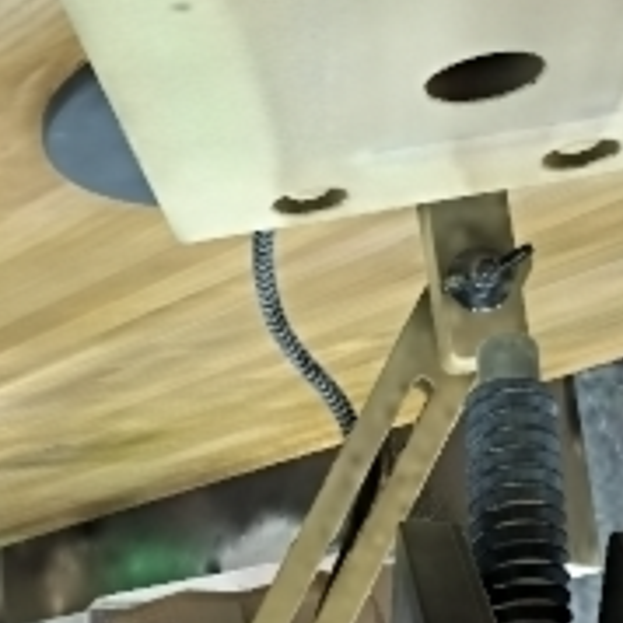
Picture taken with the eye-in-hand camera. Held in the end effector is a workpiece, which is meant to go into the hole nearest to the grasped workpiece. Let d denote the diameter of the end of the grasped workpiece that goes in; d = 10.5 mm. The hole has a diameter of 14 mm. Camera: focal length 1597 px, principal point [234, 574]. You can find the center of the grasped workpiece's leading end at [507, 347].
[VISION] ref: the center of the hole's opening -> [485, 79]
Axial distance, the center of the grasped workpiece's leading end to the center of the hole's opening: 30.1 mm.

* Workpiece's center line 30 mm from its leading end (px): [519, 573]
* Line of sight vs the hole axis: 69°
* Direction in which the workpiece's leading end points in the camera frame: [0.03, -0.91, 0.42]
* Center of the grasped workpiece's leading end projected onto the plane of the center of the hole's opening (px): [469, 107]
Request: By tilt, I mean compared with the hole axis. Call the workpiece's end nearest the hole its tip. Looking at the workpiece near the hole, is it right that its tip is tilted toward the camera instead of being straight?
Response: No
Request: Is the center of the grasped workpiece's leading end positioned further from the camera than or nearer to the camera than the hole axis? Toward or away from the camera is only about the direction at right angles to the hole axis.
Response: Further
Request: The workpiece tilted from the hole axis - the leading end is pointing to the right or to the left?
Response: Right
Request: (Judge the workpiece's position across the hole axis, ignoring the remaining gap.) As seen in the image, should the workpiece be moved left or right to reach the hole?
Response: Right
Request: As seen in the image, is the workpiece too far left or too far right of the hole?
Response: Too far left
